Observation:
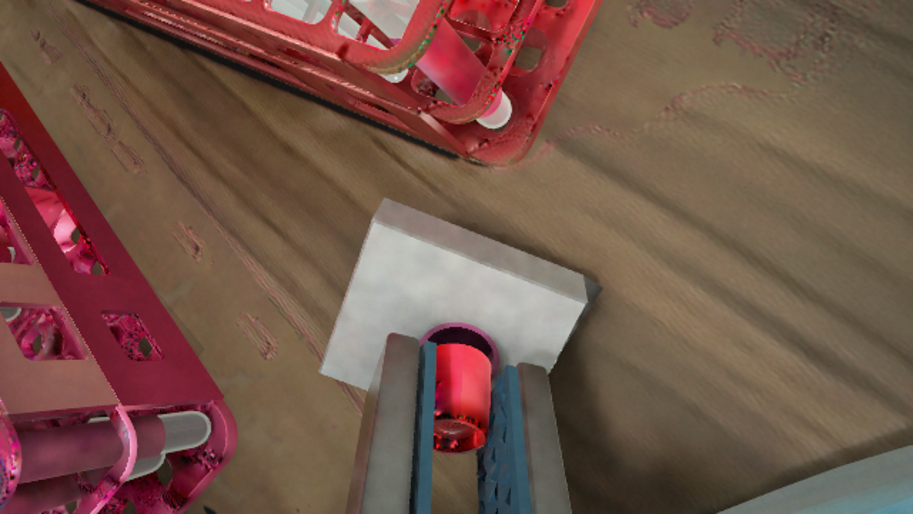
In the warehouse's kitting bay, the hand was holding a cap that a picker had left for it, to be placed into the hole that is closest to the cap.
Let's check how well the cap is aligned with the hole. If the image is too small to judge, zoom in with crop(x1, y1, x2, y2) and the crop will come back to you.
crop(290, 190, 600, 500)
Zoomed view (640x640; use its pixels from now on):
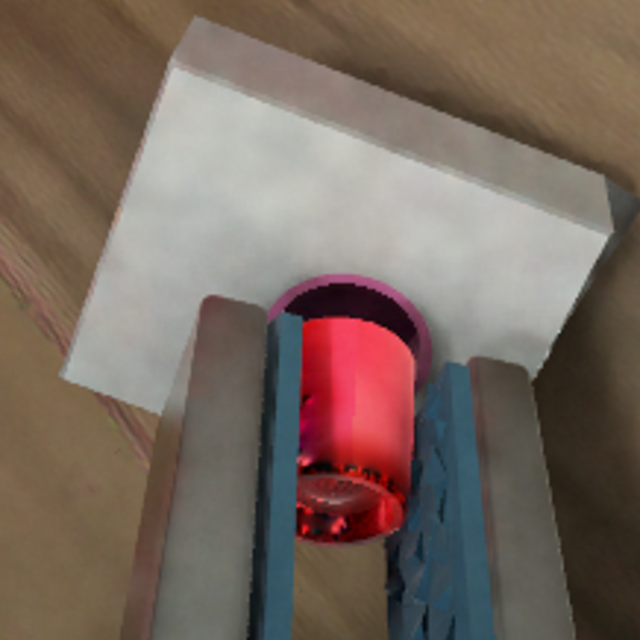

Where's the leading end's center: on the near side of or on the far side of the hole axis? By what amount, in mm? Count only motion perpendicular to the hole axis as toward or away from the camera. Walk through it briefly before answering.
Leading end at (340, 360), hole at (345, 349)
Gap along the axis ≈ 13.4 mm
Pushed straight in, it lands at (352, 291)
Its miss has a component of 58.7 px to the near side
Scale that way ≈ 7.97 px/mm
Offset = 58.7 / 7.97 = 7.4 mm
=> Near side, 7.4 mm

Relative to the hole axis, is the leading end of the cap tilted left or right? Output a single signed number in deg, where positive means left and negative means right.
5

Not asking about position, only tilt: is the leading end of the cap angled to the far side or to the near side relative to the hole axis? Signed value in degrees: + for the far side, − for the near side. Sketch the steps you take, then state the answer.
If it were straight, the cap would be seen about 34° from end-on
It's seen about 55° from end-on
Its back end leans 55 - 34 = 21° to the far side, so its leading end points to the near side
=> -21

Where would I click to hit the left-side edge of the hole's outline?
(271, 336)

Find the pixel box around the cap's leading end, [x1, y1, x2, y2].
[267, 315, 414, 403]

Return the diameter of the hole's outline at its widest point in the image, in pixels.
151 px

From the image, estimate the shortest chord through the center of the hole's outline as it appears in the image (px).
127 px

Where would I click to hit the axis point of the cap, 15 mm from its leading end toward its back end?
(332, 498)

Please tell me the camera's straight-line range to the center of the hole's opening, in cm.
15.1 cm

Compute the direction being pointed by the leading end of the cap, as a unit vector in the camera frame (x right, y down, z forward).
[0.05, -0.71, 0.70]

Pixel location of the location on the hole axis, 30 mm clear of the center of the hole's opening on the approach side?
(315, 534)
